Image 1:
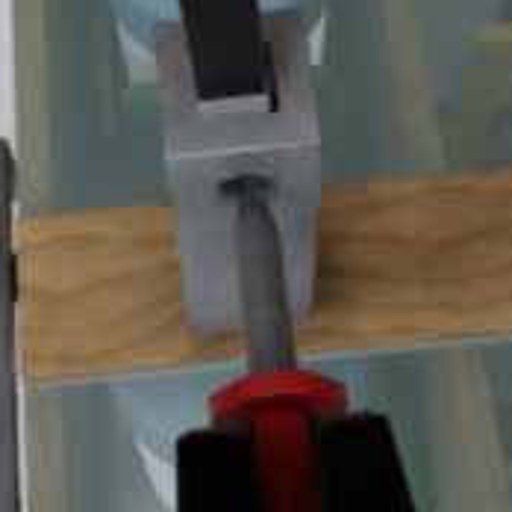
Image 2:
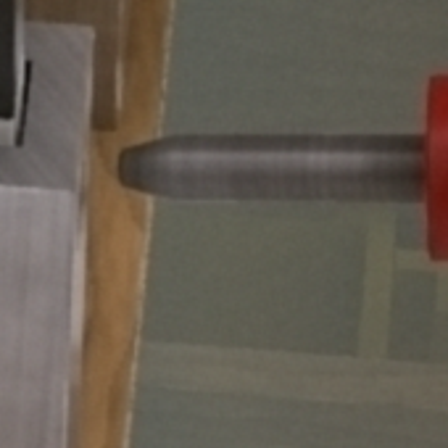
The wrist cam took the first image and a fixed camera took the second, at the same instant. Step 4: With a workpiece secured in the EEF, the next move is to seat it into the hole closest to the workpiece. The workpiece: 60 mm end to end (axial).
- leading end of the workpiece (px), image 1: (251, 198)
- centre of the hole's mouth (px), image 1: (245, 189)
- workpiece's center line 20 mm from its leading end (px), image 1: (269, 343)
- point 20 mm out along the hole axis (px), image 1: (262, 336)
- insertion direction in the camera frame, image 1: [-0.08, -0.84, 0.53]
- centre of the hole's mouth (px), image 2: (80, 201)
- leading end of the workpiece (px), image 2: (119, 168)
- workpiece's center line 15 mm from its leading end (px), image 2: (291, 167)
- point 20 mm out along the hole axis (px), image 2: (309, 218)
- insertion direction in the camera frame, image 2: [-0.99, -0.08, 0.08]
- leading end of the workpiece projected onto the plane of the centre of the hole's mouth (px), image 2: (82, 165)
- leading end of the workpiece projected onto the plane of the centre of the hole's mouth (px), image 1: (248, 175)
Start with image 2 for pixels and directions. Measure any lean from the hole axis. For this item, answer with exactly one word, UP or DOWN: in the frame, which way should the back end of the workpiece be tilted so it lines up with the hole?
DOWN
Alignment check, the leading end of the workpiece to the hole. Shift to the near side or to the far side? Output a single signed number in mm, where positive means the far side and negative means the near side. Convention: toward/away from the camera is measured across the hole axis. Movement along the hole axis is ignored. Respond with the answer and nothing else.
2.7
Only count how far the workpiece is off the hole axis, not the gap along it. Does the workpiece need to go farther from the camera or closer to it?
Farther from the camera, by 2.7 mm.
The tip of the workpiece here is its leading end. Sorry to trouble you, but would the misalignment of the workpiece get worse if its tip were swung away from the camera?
Yes
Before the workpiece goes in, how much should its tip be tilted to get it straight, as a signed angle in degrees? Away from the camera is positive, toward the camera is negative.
-5°
